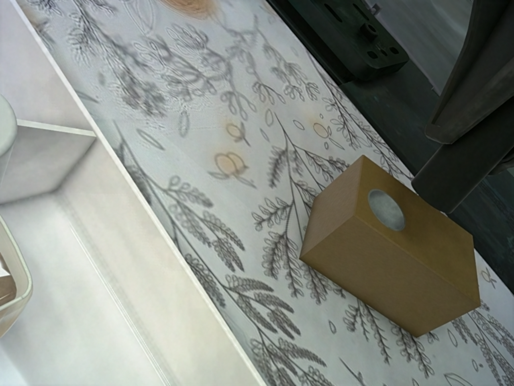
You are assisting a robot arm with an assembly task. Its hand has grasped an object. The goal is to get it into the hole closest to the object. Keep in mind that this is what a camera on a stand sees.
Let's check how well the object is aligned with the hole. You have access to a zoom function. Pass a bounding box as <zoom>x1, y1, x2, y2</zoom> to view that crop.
<zoom>254, 50, 514, 310</zoom>
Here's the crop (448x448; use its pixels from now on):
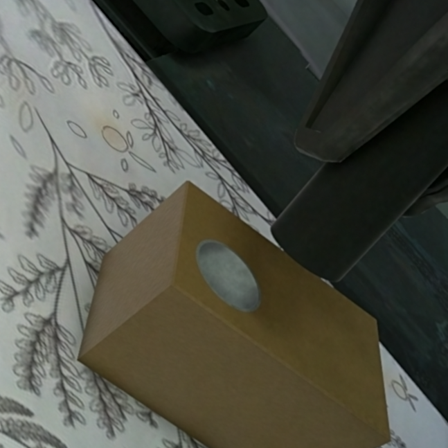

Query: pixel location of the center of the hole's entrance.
(228, 274)

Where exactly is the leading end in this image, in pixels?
(304, 253)

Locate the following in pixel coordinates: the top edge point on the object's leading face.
(271, 225)

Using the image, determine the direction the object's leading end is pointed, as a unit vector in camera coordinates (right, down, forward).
[-0.49, 0.74, 0.47]

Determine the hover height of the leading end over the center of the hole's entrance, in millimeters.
18.7

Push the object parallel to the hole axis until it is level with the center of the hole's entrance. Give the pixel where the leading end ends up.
(230, 307)

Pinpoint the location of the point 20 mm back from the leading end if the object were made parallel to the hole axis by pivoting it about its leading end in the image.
(398, 185)

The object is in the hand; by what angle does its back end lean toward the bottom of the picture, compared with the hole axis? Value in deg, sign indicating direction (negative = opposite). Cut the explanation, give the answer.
-11.5

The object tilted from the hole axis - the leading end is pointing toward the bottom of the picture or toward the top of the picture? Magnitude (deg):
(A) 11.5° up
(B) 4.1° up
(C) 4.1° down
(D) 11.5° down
D

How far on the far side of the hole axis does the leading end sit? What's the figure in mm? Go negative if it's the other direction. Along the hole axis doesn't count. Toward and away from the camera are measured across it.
-7.3

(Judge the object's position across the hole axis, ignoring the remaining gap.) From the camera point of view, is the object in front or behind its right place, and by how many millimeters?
In front, 7.3 mm

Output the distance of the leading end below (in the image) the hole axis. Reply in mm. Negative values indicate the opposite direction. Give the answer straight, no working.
5.1

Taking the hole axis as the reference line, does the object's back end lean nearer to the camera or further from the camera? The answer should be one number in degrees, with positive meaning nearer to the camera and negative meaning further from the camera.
-8.7

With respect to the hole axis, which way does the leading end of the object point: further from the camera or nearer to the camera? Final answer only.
Nearer
